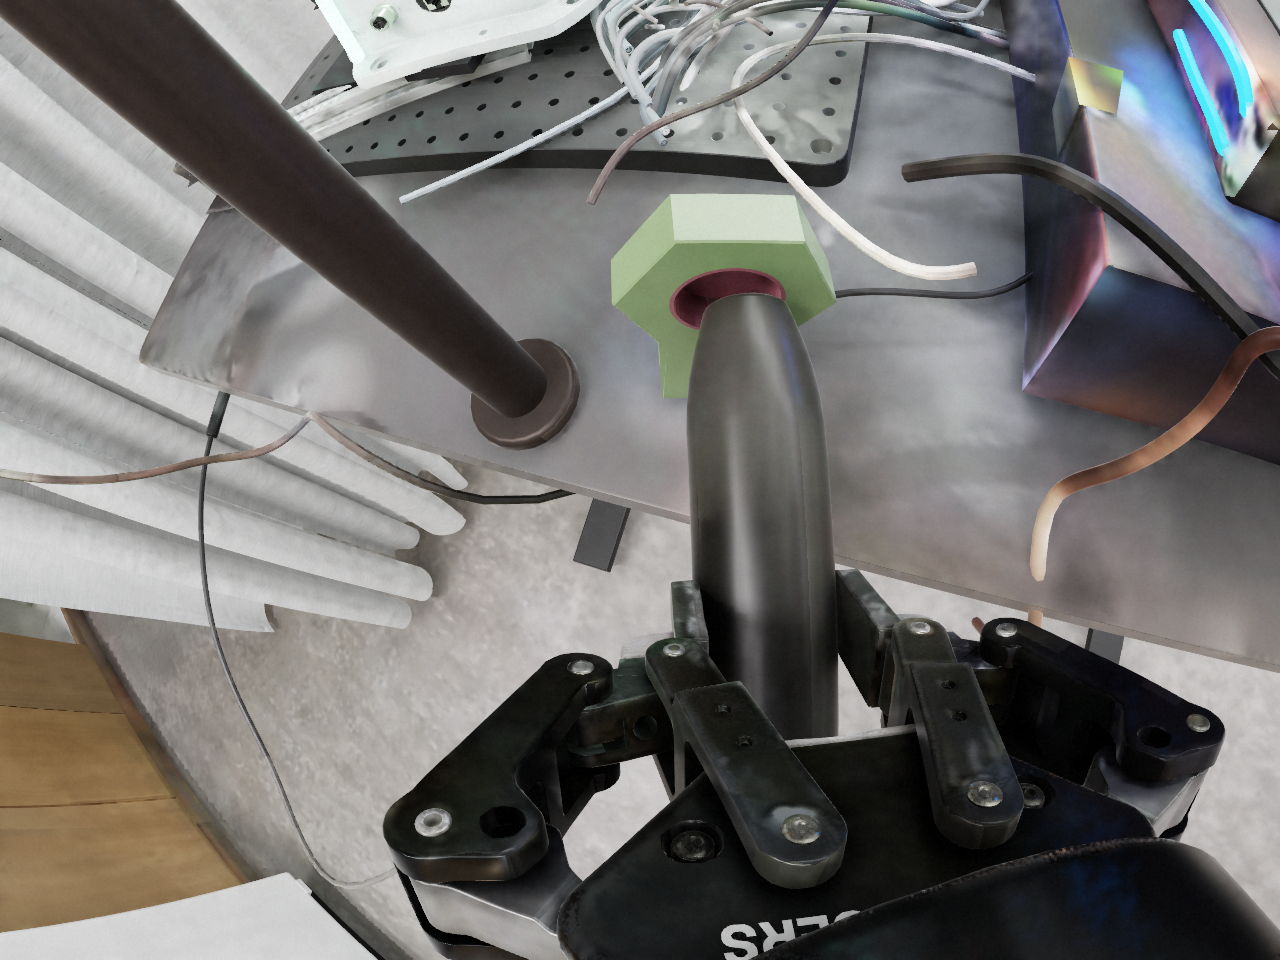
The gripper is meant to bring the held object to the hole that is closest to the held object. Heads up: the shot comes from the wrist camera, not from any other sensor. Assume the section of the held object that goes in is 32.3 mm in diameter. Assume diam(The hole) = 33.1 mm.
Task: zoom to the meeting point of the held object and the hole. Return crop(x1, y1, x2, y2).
crop(420, 150, 1030, 760)
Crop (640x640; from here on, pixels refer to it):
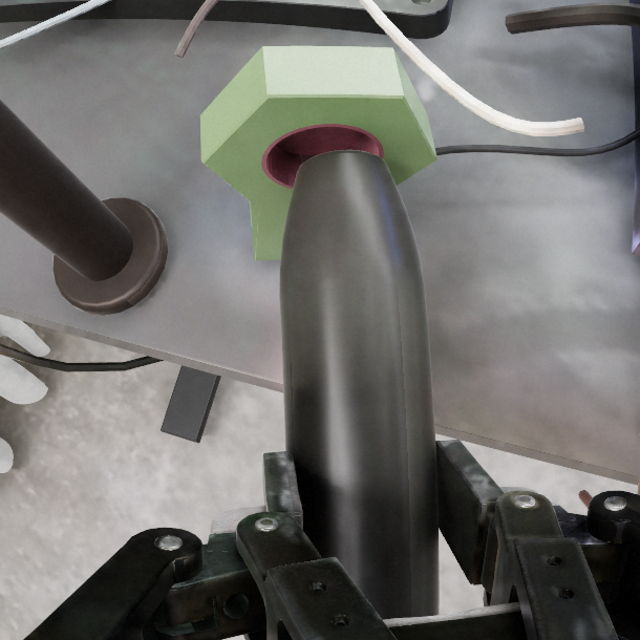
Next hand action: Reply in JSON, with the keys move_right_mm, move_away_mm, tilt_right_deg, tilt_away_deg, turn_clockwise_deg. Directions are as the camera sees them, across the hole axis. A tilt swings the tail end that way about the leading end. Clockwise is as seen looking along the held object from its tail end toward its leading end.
{"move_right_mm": -5.1, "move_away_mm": 2.3, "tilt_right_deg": 2, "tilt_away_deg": -9, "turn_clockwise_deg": 0}
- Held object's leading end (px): (341, 165)
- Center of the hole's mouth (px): (322, 160)
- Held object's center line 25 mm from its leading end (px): (349, 251)
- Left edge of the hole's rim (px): (265, 167)
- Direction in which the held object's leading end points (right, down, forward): [-0.04, -0.99, 0.12]
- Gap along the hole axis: 4.0 mm
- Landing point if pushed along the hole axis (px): (340, 153)
